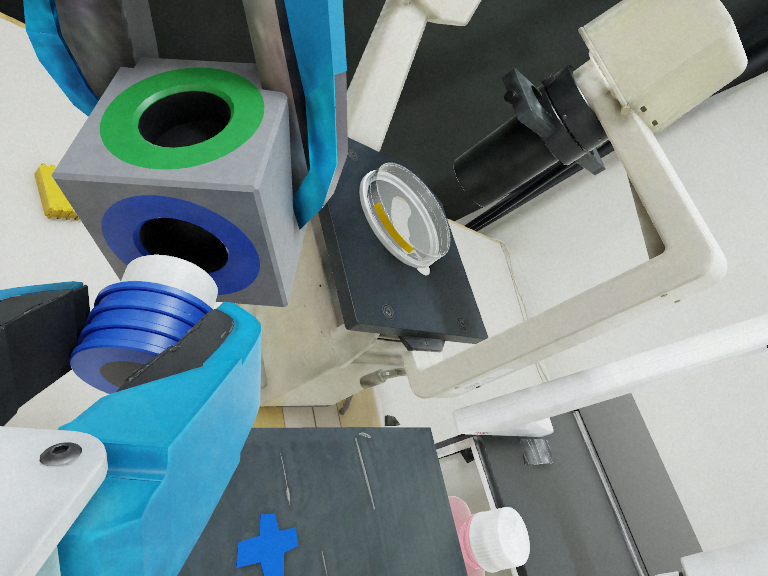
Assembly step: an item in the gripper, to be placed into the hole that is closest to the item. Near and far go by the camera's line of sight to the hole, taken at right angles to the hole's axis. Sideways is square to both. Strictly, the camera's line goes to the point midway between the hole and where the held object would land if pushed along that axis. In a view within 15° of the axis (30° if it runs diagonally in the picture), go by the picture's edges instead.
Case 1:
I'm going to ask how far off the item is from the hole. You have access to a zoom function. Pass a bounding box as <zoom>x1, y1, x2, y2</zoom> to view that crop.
<zoom>70, 170, 300, 400</zoom>
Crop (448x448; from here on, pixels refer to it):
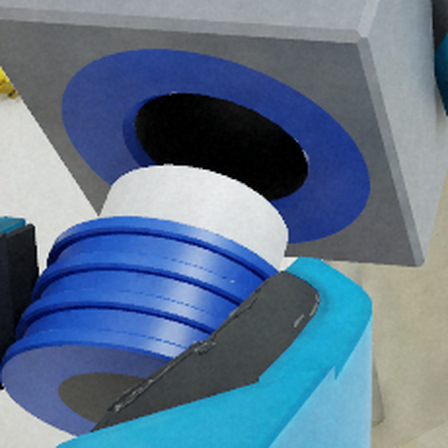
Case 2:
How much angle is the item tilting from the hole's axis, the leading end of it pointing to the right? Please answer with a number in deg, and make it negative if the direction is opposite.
-2
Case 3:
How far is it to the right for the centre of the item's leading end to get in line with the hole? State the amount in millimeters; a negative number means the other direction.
-0.9
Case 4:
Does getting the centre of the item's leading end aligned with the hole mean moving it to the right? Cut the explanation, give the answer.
no
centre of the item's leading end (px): [201, 216]
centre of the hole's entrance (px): [219, 157]
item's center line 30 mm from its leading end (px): [152, 358]
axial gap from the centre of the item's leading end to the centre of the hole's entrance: 13.9 mm
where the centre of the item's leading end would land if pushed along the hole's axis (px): [223, 158]
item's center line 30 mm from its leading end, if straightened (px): [146, 358]
